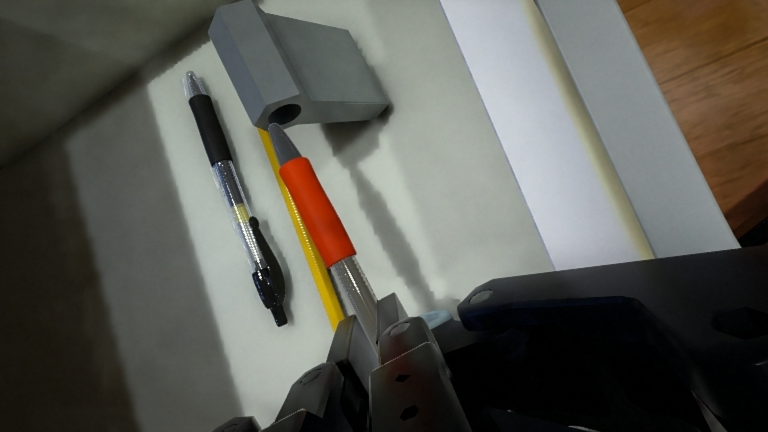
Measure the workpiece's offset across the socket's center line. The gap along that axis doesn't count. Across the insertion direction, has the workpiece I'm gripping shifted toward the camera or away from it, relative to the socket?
It has shifted away from the camera.

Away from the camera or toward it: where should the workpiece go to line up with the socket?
Toward it

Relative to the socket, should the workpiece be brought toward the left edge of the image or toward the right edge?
It should be brought toward the right edge.

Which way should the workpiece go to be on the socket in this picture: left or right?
right
